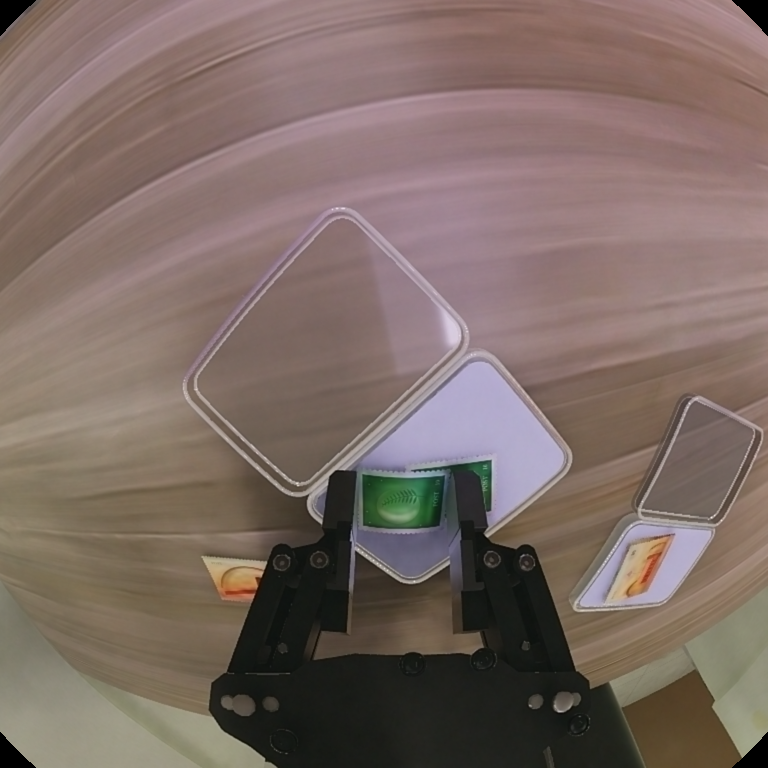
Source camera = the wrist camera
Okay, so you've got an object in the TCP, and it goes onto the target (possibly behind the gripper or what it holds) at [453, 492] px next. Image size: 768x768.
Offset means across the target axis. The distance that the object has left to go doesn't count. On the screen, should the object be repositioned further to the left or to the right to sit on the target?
It should be repositioned further to the right.

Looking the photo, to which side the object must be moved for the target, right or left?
Right

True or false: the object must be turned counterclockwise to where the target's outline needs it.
True

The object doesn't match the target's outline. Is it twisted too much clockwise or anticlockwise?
clockwise
